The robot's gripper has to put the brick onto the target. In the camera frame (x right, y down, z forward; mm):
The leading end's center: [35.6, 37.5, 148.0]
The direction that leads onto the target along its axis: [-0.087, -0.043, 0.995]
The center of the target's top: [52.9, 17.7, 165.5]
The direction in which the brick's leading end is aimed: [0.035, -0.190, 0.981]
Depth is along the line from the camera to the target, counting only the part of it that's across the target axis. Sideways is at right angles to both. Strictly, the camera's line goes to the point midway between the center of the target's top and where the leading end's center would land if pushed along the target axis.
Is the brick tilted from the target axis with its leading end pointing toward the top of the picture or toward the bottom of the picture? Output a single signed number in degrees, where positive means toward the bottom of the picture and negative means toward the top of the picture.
-11

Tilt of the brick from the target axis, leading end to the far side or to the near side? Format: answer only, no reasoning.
Far side

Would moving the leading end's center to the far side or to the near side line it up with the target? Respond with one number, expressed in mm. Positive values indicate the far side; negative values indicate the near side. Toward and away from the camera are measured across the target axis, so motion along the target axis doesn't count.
6

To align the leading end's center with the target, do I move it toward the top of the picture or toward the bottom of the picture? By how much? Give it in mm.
26 mm up
